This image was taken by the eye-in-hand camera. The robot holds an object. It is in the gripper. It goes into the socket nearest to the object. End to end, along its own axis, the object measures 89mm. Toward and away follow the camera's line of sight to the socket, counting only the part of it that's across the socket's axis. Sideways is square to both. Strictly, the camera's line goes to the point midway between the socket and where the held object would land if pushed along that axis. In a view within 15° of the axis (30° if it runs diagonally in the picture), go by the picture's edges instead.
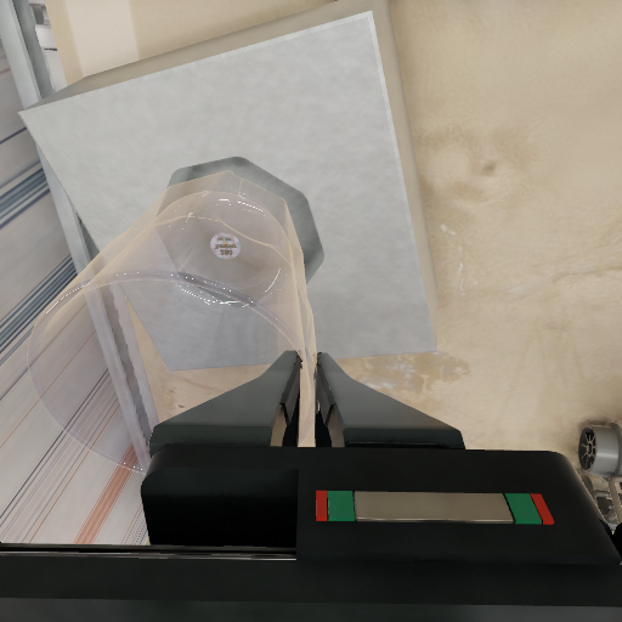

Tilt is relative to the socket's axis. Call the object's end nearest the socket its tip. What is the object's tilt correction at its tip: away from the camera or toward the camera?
The tip needs 7° toward the camera.
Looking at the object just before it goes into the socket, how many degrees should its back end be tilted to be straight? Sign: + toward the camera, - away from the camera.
-7°
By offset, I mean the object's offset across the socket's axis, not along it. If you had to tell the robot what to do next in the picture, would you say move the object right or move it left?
I'd say move it right.
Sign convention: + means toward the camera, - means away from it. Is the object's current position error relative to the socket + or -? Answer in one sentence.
The error is +.
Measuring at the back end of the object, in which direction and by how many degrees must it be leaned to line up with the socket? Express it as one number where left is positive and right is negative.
+7°
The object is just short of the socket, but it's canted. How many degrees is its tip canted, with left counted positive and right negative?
+7°
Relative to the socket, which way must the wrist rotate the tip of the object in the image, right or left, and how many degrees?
Right, 7 degrees
